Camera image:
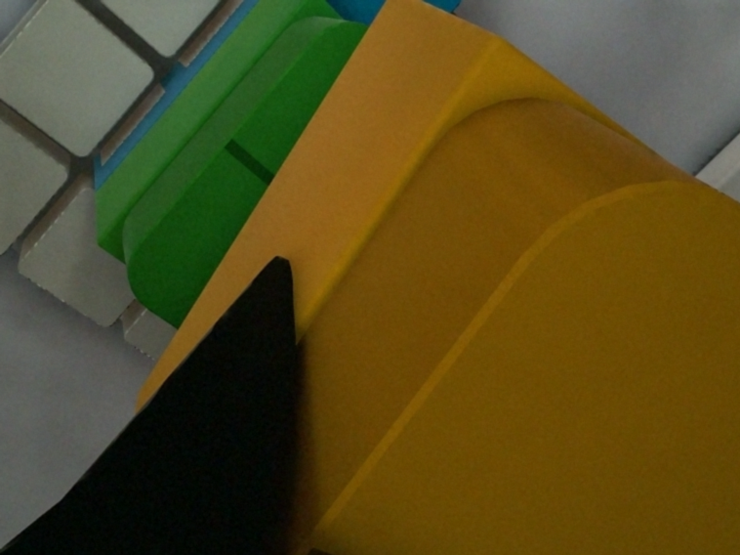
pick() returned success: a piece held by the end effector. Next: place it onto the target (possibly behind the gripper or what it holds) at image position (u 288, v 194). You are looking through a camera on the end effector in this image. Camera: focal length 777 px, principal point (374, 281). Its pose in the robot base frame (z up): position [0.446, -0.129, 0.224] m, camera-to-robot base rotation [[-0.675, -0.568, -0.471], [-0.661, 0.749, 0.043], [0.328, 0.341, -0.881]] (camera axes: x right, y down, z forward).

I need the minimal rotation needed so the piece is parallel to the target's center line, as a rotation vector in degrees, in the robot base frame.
[10, -4, 0]

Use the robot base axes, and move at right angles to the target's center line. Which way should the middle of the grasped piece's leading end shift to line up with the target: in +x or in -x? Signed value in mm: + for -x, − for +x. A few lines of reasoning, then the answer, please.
Move right ≈ -0.6 mm, along [-0.71, -0.70, 0.00]
Move down in the image ≈ -0.9 mm, along [-0.70, 0.71, 0.00]
x: -0.6 × -0.71 + -0.9 × -0.7 = 1.1 mm
Answer: -1.1

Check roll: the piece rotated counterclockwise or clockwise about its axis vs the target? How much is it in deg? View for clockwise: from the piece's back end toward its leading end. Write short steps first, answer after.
Across its leading end, its midline runs from (233, 438) to (494, 59)
Matched to the target, that would run from (196, 418) to (528, 90)
So it's rolled about 11° counterclockwise
Answer: 11° counterclockwise

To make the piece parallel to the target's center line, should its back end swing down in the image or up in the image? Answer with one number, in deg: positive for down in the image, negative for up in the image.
-4

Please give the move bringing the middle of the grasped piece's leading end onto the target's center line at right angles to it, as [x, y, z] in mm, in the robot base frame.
[1.0, -0.2, 0.0]

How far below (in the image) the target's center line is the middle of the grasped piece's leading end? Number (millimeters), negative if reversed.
+0.9

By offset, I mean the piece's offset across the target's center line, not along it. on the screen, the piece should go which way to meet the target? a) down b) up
b

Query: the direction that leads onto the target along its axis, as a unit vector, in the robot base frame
[0.00, 0.00, -1.00]

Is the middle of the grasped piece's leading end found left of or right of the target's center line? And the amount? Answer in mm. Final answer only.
0.6 mm right

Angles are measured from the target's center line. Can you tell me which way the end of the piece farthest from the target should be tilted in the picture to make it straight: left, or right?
Right

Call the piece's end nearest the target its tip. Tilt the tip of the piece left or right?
Left
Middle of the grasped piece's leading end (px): (352, 264)
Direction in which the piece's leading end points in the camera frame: [-0.17, -0.42, 0.89]

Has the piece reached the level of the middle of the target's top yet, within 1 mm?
No
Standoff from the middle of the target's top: 33.7 mm
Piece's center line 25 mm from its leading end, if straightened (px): (427, 343)
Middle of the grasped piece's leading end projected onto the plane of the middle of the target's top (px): (291, 199)
